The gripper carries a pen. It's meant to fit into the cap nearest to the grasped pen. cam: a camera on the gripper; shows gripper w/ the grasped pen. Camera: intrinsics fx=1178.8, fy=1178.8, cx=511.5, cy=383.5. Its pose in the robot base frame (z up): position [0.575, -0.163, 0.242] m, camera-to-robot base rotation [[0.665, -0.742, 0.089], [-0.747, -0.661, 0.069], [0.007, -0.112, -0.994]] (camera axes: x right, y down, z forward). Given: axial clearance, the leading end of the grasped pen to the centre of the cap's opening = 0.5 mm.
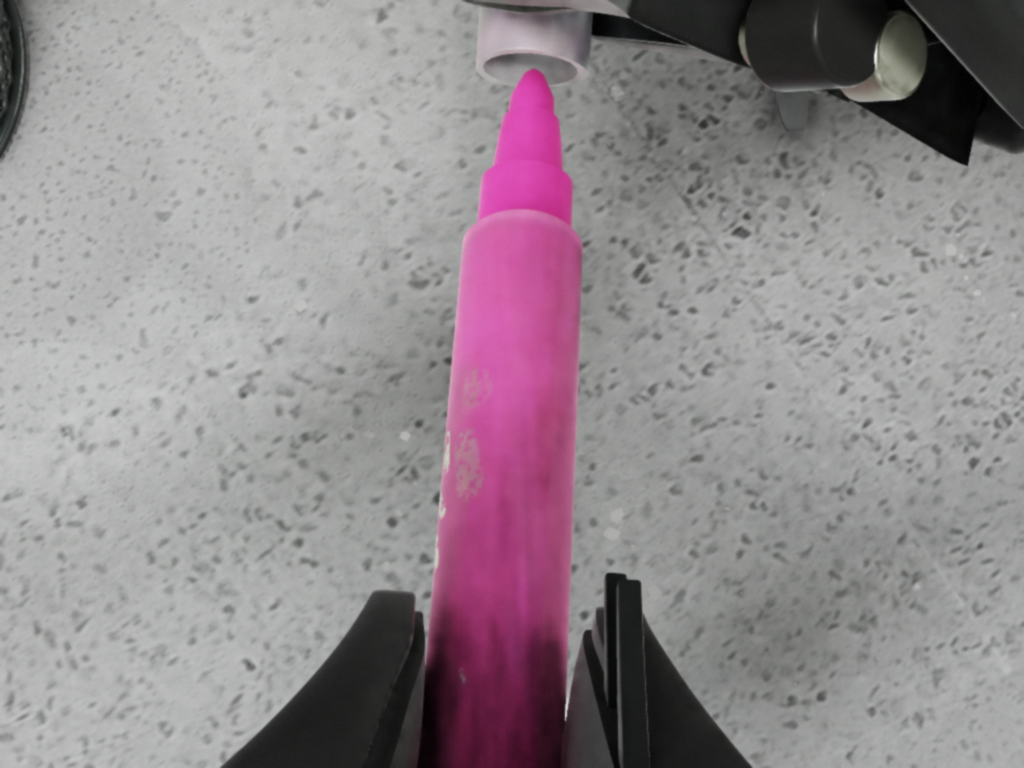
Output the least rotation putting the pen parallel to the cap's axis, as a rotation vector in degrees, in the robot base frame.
[11, -14, 0]

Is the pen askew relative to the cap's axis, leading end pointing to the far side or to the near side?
Far side

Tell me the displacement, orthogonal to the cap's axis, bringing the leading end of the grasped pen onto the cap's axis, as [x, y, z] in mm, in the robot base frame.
[-0.3, 0.4, -0.9]

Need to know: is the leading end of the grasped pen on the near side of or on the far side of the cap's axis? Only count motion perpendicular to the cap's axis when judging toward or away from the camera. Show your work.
Leading end at [534, 71], cap at [530, 69]
Gap along the axis ≈ 0.5 mm
Pushed straight in, it lands at [534, 67]
Its miss has a component of 2.4 px to the near side
Scale that way ≈ 2.57 px/mm
Offset = 2.4 / 2.57 = 0.9 mm
Answer: Near side

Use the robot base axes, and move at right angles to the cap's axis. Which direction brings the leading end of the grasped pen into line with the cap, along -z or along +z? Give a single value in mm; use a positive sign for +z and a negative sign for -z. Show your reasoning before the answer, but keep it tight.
Move right ≈ -0.5 mm, along [0.62, -0.79, 0.00]
Move to the far side ≈ 0.9 mm, along [0.03, 0.02, -1.00]
z: -0.5 × 0.0 + 0.9 × -1.0 = -0.9 mm
Answer: -0.9

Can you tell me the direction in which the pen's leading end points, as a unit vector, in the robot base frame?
[0.76, 0.60, -0.26]
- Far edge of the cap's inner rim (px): [529, 85]
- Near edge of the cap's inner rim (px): [531, 53]
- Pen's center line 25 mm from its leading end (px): [523, 239]
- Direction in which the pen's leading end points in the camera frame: [0.06, -0.93, 0.37]
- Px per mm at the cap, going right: 7.6
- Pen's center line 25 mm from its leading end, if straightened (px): [522, 259]
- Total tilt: 17°
